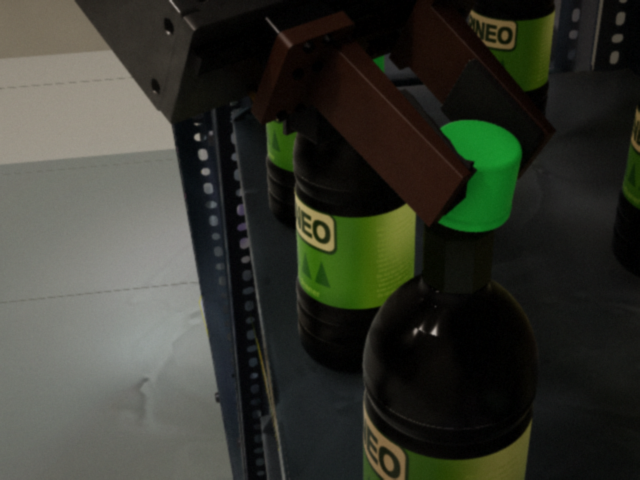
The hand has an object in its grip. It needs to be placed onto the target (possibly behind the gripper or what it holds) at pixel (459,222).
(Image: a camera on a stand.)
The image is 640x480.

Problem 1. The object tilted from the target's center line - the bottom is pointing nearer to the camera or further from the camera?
further

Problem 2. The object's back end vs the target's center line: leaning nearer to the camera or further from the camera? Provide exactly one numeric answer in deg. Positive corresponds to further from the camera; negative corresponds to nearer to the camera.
-5

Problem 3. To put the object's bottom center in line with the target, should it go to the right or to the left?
left

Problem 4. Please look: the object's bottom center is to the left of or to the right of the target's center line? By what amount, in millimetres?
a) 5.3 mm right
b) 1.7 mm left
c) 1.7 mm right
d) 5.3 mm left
c

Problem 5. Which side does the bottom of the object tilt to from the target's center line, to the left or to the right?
left
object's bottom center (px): (465, 204)
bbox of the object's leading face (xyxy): [420, 177, 510, 232]
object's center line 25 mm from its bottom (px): (478, 142)
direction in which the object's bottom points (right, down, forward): [-0.07, 0.77, 0.64]

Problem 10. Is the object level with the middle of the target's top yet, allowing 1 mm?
no
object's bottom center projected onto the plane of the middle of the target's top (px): (464, 219)
